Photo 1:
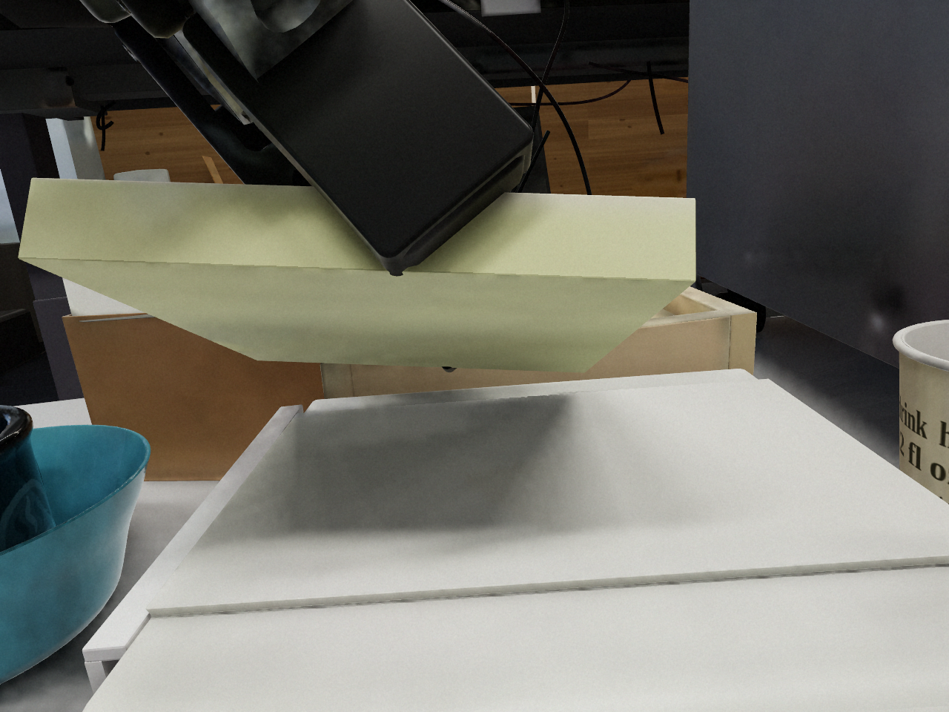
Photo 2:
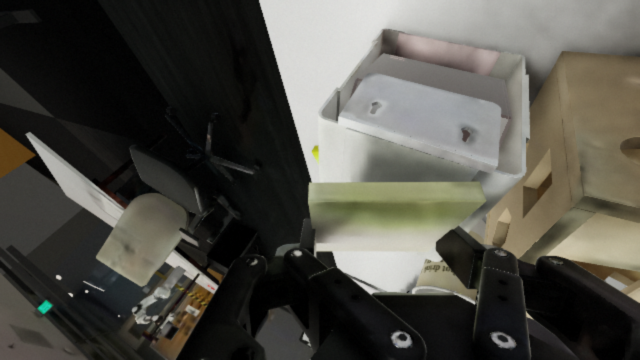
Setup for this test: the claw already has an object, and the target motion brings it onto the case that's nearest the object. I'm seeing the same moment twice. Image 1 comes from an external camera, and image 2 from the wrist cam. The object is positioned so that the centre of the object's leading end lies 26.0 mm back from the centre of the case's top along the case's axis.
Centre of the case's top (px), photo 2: [391, 204]
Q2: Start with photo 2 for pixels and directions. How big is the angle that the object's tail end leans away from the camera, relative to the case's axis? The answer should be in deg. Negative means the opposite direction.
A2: +7
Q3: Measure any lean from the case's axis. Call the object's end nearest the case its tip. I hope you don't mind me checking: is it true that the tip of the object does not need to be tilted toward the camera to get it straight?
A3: Yes
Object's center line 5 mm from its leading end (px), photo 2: [380, 223]
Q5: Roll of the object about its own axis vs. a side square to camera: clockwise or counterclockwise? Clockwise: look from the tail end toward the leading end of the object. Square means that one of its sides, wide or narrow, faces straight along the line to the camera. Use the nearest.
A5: Clockwise
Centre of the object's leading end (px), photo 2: [379, 215]
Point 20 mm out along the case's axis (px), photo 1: [524, 353]
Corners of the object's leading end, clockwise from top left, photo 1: [14, 257], [696, 281], [584, 373], [256, 360]
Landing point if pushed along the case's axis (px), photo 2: [392, 183]
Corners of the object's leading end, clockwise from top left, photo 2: [308, 182], [479, 181], [426, 237], [315, 237]
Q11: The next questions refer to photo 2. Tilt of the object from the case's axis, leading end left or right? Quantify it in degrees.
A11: Left, 25°
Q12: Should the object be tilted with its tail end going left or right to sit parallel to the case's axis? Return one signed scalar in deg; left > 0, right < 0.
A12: +25
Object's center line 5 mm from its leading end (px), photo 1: [399, 307]
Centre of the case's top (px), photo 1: [530, 454]
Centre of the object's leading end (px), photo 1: [397, 335]
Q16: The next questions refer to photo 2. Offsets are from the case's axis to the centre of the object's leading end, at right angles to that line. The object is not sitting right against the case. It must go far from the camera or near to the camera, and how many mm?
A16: Far from the camera, by 22 mm.
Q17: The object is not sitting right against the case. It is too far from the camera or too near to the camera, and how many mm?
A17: Too near to the camera, by 22 mm.
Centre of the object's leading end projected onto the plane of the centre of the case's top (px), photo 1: [413, 472]
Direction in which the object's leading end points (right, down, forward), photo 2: [0.01, -0.85, 0.52]
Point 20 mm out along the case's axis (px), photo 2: [383, 227]
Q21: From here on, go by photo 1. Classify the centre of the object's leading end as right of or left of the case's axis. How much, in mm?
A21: Left, 22 mm
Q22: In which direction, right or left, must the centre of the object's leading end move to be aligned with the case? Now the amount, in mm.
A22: Right, 22 mm
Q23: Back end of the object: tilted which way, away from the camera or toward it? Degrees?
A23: Away from the camera, 25°
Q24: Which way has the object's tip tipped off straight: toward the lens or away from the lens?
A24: Toward the lens, by 25°.
